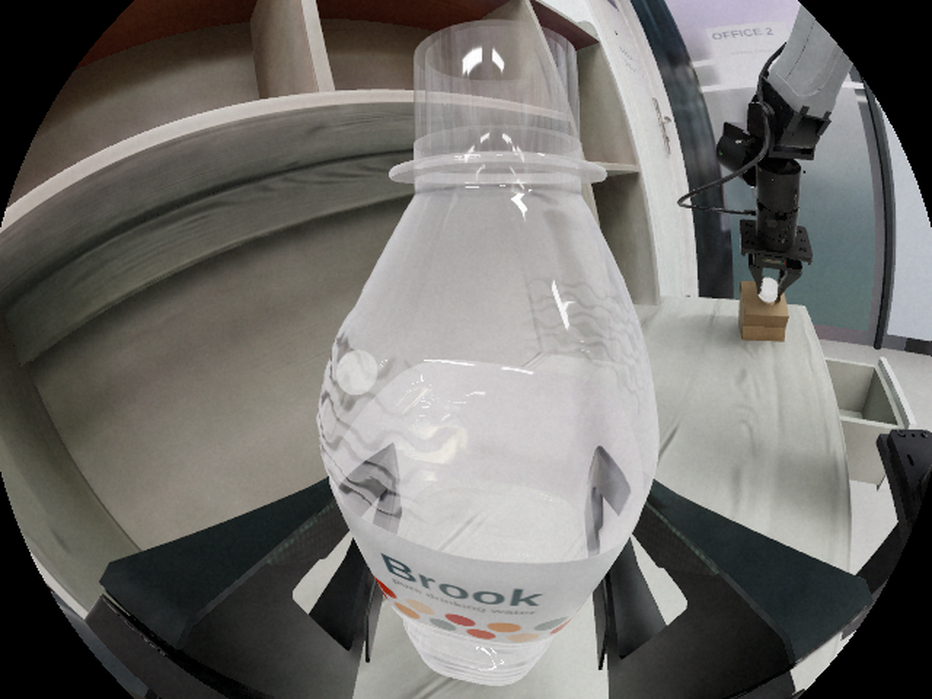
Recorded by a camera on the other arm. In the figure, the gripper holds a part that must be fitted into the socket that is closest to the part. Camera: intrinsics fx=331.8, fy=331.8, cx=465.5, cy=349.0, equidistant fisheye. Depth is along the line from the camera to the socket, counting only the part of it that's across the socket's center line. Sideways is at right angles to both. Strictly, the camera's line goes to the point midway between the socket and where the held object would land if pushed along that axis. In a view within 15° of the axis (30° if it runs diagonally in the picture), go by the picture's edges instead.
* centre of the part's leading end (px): [767, 294]
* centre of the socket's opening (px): [770, 296]
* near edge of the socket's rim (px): [768, 304]
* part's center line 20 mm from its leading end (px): [769, 284]
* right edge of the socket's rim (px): [780, 299]
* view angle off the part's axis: 46°
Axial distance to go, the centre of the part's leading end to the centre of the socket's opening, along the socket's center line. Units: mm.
Can't tell exactly from this far: probably 0 to 37 mm. A closer look would settle it.
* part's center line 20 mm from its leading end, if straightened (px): [769, 284]
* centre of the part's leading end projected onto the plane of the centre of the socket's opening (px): [766, 300]
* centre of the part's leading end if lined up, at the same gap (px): [771, 290]
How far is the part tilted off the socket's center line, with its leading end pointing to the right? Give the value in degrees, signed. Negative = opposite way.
0
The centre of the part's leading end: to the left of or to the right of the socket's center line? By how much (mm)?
Hard to tell from this view: probably between 10 mm left and 0 mm. I'd look again from closer, or from another side.
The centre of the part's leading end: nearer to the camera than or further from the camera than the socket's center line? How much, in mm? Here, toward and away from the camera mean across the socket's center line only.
Unclear from this view: probably between 18 mm nearer and 4 mm nearer. I'd look again from closer, or from another side.
